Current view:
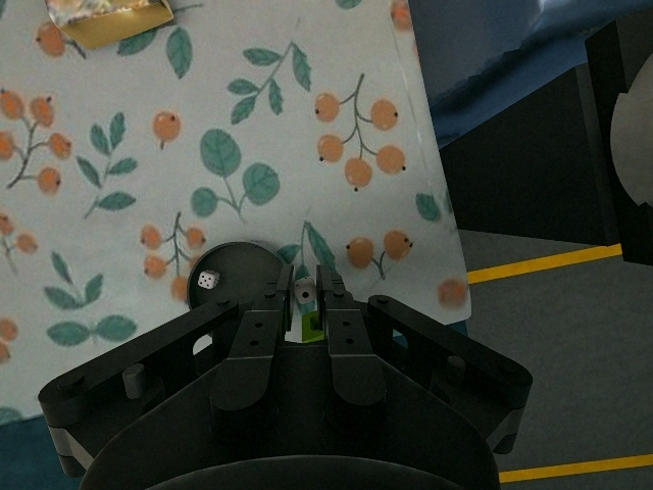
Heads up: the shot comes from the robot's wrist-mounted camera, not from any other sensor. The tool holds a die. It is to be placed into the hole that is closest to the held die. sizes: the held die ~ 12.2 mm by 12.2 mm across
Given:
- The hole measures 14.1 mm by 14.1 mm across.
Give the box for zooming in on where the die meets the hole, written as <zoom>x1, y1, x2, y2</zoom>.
<zoom>260, 270, 370, 380</zoom>
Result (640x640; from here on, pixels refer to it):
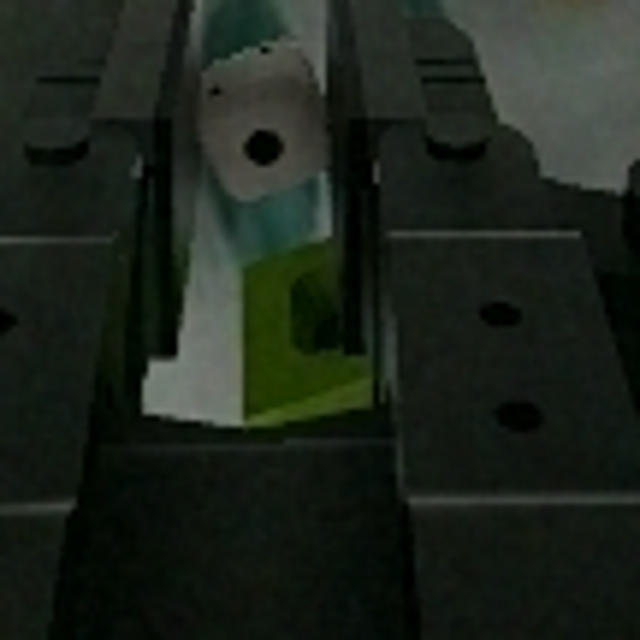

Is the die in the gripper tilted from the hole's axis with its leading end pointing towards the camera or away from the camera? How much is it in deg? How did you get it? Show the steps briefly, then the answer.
If it were straight, the die would be seen about 57° from end-on
It's seen about 63° from end-on
Its rear end leans 63 - 57 = 6° away from the camera, so its leading end points towards the camera
=> Towards, 6°

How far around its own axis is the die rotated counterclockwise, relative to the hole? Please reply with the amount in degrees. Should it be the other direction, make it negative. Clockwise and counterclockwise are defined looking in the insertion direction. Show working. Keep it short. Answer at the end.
Across its leading end, its midline runs from (237, 186) to (338, 147)
Matched to the hole, that would run from (237, 186) to (338, 147)
So it's rolled about 0°
=> 0

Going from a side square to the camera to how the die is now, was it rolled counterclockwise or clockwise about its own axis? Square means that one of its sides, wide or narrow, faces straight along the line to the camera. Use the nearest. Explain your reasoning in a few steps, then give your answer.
Across its leading end, its midline runs from (237, 186) to (338, 147)
Square to the camera, that would run from (237, 191) to (336, 141)
So it's rolled about 12° clockwise
=> Clockwise

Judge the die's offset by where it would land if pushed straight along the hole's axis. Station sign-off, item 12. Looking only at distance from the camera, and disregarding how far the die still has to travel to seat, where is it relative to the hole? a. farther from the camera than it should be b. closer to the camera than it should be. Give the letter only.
b

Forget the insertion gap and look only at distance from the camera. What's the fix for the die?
Move it away from the camera.

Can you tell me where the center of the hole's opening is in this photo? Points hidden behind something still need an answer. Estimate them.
(349, 297)

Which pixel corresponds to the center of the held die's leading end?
(287, 166)

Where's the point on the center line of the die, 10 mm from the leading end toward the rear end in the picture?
(249, 87)

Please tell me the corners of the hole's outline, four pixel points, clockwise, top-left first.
(288, 276), (402, 237), (416, 320), (293, 361)

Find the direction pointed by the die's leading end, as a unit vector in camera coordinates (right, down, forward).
[0.37, 0.88, 0.31]

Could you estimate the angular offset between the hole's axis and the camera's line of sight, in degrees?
52°

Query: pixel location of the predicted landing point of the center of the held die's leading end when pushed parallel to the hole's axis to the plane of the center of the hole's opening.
(354, 311)

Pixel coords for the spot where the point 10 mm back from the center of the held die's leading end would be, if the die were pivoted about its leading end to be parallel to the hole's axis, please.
(252, 91)
